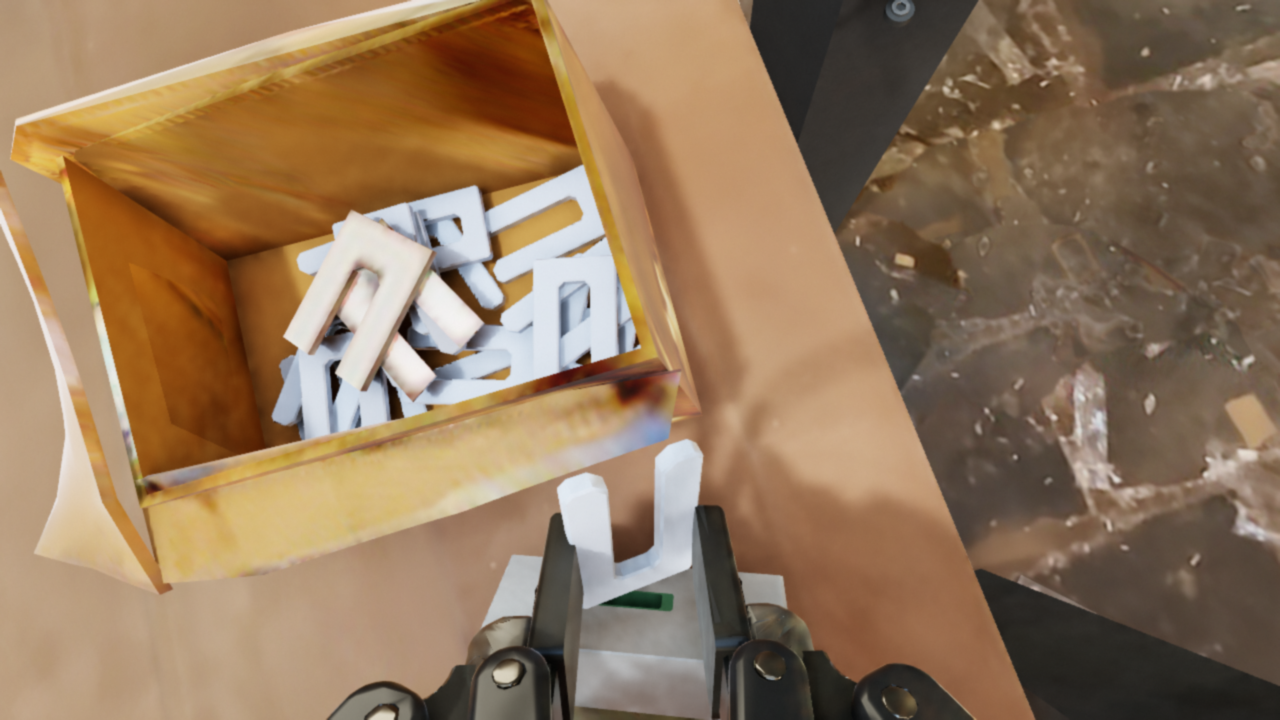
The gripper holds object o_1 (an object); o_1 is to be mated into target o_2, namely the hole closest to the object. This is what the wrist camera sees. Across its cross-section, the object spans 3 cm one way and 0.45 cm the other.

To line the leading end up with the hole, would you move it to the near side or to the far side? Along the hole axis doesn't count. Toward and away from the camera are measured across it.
far side
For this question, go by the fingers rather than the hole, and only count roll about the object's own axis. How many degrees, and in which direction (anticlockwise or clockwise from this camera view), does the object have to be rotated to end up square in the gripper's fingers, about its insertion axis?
21°, clockwise
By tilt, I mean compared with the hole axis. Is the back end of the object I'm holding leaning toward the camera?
Yes.
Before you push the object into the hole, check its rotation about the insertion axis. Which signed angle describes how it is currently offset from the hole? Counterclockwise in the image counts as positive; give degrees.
+28°
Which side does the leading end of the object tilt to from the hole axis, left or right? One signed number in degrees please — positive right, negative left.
1
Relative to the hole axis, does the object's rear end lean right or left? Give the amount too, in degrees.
left, 1°
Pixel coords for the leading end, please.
(635,581)
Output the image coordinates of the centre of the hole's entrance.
(607,597)
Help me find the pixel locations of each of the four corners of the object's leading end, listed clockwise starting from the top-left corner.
(577,595), (685,553), (692,568), (582,611)
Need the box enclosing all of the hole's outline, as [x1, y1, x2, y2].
[552, 585, 662, 609]
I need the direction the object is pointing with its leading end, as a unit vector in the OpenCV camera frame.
[0.01, 0.72, 0.70]
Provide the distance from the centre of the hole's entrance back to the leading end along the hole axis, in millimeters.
16.8 mm
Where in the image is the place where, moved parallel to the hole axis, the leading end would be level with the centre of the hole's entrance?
(636,628)
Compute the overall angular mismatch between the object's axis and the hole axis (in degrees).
19°
